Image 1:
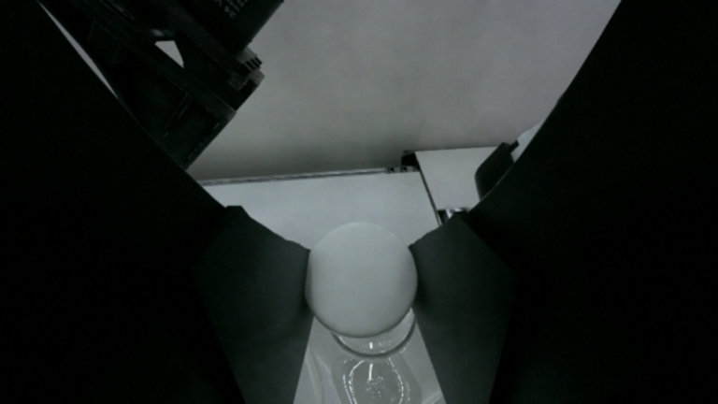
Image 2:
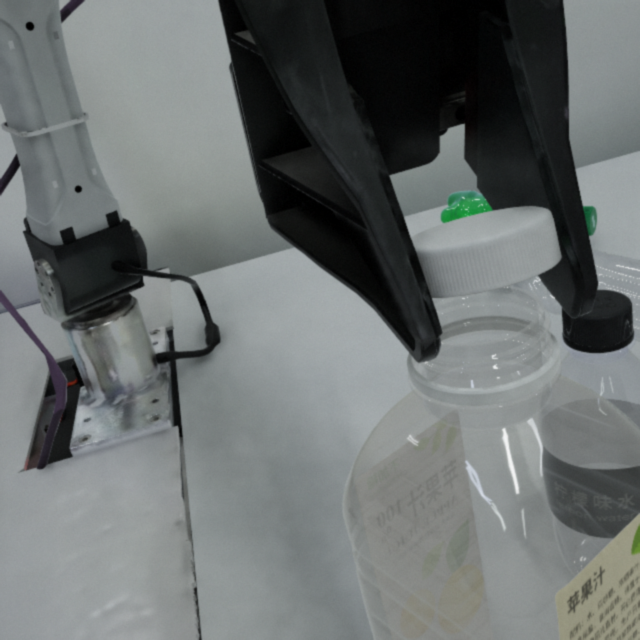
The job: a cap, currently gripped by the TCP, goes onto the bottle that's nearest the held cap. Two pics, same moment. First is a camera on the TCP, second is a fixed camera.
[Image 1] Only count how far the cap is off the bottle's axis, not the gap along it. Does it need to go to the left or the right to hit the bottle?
right
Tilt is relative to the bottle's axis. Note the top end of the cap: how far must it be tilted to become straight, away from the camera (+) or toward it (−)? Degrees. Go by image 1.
12°
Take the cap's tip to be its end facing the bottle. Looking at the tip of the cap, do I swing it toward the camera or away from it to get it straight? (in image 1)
Toward
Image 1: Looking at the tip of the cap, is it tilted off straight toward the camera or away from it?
Away
